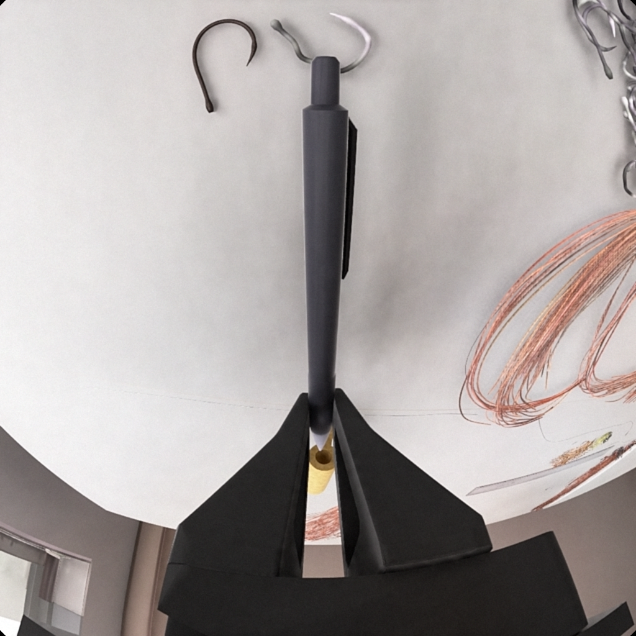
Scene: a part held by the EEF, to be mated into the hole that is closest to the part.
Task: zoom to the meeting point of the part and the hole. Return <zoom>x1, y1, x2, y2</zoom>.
<zoom>260, 410, 360, 510</zoom>
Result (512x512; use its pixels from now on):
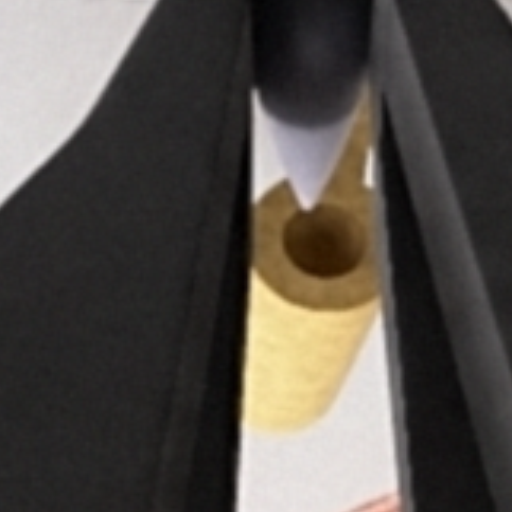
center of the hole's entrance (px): [324, 240]
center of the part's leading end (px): [307, 206]
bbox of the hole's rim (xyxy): [281, 202, 367, 279]
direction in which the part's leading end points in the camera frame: [-0.01, 0.75, 0.67]
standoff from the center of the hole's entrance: 9 mm
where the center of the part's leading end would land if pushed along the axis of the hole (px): [295, 243]
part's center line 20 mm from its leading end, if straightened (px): [340, 105]
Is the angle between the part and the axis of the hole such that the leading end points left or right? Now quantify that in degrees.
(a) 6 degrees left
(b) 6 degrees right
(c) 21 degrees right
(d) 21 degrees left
b
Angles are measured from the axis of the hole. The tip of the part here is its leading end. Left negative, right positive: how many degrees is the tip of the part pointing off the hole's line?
6°
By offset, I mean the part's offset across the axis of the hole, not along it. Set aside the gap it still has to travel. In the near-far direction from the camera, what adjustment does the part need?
Move it farther from the camera.
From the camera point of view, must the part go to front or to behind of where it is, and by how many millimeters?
To behind, 1 mm
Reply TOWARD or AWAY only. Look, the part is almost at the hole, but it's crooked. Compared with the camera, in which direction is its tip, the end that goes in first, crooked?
AWAY
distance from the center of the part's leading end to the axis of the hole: 3 mm
